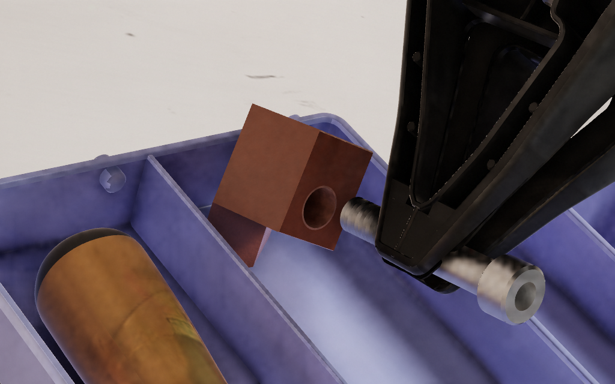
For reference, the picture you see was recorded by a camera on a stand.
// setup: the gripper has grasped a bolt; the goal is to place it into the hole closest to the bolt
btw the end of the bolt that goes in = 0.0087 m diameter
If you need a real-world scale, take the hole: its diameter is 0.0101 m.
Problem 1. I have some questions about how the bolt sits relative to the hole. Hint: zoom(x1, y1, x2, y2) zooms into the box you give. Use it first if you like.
zoom(280, 160, 380, 260)
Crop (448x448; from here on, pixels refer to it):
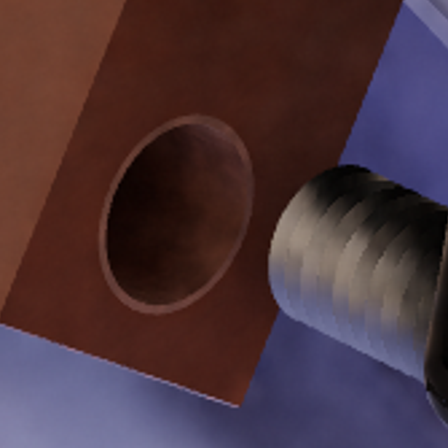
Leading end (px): (322, 239)
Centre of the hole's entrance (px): (176, 214)
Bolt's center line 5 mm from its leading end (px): (385, 270)
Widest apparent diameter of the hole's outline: 190 px
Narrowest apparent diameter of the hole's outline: 130 px
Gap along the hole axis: 1.02 cm
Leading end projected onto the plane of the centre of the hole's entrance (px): (193, 183)

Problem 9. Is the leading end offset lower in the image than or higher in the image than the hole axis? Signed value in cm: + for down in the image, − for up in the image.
-0.19

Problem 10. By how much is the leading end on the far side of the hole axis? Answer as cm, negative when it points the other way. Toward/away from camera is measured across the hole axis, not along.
0.02
